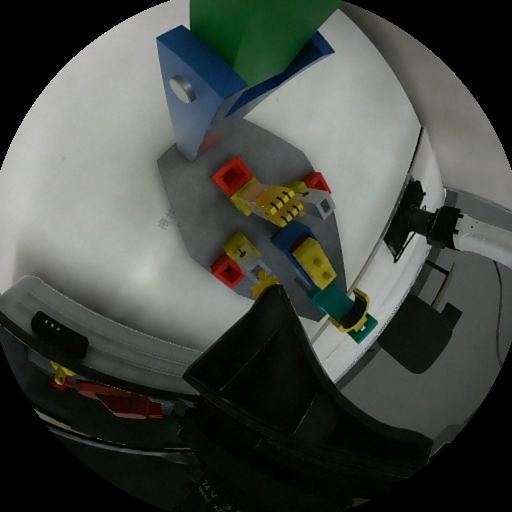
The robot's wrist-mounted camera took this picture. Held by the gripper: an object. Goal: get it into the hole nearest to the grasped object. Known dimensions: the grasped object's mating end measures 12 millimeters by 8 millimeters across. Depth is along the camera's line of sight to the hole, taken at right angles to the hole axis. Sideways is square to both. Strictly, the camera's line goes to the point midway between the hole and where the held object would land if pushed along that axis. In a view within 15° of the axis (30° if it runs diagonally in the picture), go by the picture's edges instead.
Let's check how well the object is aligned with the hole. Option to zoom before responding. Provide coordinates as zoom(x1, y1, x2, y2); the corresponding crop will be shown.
zoom(200, 210, 300, 310)
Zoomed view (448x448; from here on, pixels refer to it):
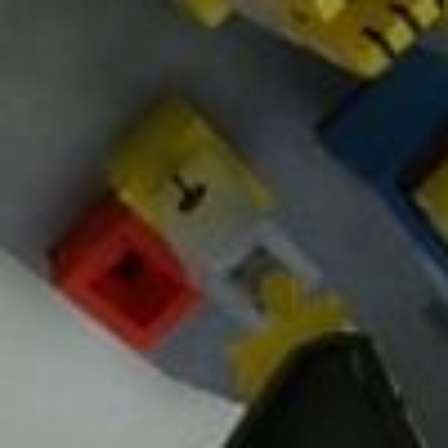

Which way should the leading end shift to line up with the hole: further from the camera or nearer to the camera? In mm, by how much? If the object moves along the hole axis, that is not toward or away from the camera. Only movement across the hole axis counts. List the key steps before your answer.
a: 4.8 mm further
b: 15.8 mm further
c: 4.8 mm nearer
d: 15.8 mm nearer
Leading end at x=284, y=293, hole at x=262, y=280
Gap along the axis ≈ 14.4 mm
Pushed straight in, it lands at x=258, y=260
Its miss has a component of 18.4 px nearer to the camera
Scale that way ≈ 3.81 px/mm
Offset = 18.4 / 3.81 = 4.8 mm
Answer: a
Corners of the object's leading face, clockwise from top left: x=259, y=279, x=284, y=266, x=309, y=307, x=285, y=319
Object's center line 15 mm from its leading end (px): x=301, y=341
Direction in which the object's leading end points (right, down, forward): [-0.17, -0.51, 0.84]
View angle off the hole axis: 37°
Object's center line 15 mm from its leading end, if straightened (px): x=316, y=332
